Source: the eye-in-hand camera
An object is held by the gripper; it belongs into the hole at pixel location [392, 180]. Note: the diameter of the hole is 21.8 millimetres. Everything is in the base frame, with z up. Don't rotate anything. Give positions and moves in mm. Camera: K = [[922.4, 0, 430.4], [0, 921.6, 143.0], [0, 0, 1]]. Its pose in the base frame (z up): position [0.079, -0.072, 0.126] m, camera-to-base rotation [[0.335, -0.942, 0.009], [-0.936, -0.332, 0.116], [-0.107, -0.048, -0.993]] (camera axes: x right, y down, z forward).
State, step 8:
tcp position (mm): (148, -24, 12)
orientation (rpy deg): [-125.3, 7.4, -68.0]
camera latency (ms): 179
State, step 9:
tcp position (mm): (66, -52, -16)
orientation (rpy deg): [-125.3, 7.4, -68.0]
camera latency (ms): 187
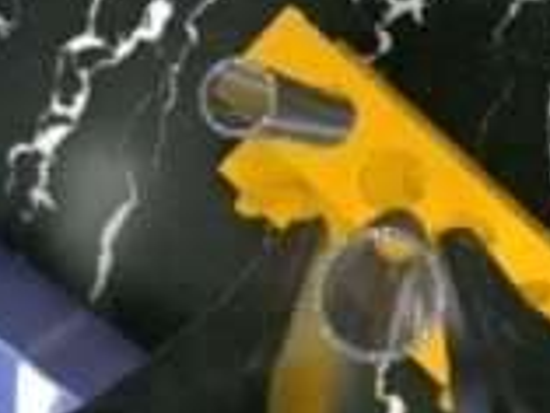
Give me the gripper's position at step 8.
(148, -24, 12)
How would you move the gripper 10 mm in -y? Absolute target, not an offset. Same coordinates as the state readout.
(66, -62, -16)
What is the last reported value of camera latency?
187 ms
